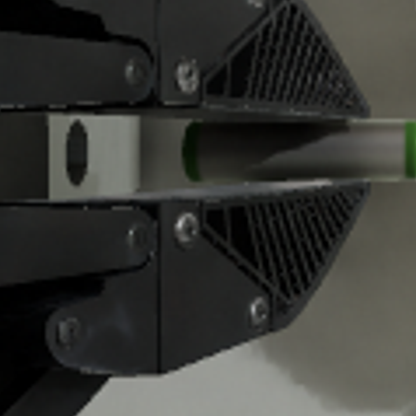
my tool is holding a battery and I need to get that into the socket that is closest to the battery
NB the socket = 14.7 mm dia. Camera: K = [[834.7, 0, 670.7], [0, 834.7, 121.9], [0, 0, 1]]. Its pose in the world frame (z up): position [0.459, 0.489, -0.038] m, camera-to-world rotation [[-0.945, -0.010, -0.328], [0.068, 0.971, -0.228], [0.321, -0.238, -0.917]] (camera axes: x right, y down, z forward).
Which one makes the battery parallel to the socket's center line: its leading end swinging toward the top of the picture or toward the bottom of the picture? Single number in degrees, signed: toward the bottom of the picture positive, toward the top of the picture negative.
0
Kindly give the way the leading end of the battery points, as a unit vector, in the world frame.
[1.00, -0.01, -0.08]
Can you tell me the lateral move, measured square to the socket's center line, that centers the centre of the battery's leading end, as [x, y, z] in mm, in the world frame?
[0.0, -0.8, -4.8]
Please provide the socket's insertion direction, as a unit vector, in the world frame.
[1.00, 0.00, 0.00]
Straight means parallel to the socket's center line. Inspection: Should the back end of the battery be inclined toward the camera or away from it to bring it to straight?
The back end should be inclined 4° away from the camera.
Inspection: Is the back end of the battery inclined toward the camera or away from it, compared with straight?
The back end is inclined 4° toward the camera.
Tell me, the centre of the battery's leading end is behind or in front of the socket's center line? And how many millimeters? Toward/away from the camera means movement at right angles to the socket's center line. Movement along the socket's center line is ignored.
Hard to tell from this view: somewhere between 13.0 mm in front and 3.0 mm in front. I'd look again from closer, or from another side.
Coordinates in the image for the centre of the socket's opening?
[77, 153]
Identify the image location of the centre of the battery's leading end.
[185, 151]
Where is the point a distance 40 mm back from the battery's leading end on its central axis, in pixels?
[375, 150]
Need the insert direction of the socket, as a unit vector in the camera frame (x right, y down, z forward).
[-0.94, -0.01, -0.33]
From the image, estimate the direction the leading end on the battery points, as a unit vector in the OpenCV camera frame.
[-0.97, 0.00, -0.26]
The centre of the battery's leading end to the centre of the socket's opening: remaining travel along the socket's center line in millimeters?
21.7 mm
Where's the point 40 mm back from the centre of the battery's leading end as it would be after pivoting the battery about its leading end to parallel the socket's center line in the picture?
[376, 151]
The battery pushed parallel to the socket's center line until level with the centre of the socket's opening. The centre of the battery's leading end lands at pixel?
[69, 152]
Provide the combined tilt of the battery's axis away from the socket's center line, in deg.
4°
